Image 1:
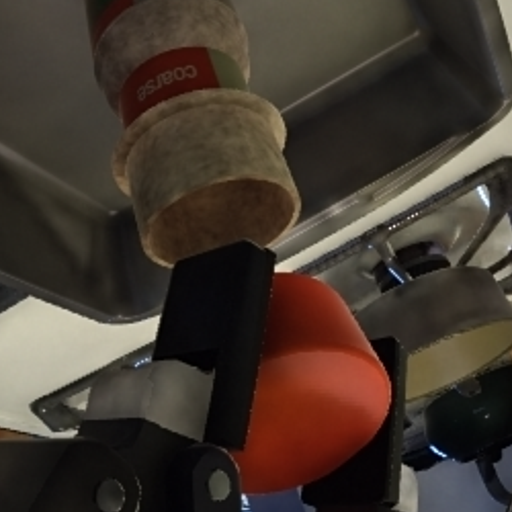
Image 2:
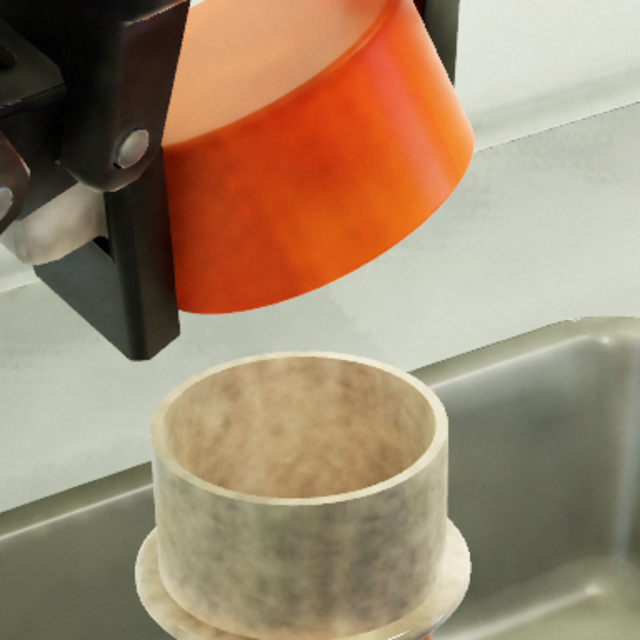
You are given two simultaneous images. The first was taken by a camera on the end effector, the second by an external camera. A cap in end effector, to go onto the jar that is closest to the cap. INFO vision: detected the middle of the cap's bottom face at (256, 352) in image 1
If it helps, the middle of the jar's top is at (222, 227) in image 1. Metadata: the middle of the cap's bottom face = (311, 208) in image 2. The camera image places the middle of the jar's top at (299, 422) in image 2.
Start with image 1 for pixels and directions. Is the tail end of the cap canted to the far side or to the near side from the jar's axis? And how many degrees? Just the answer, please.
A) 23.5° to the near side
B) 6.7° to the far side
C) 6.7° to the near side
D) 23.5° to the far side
A
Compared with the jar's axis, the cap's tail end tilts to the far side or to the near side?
near side
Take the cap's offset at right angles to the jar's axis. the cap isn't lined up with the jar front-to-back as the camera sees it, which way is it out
back, away from the camera
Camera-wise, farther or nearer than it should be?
Farther
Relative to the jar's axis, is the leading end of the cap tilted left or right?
left
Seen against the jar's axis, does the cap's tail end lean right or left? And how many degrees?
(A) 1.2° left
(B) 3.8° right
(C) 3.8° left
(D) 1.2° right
B
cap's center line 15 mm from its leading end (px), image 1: (276, 402)
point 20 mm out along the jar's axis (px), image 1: (245, 302)
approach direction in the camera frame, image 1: [-0.29, -0.79, 0.55]
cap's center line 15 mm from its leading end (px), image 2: (258, 104)
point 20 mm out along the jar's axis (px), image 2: (295, 286)
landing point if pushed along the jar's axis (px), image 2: (317, 424)
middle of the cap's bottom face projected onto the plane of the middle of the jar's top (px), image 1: (220, 233)
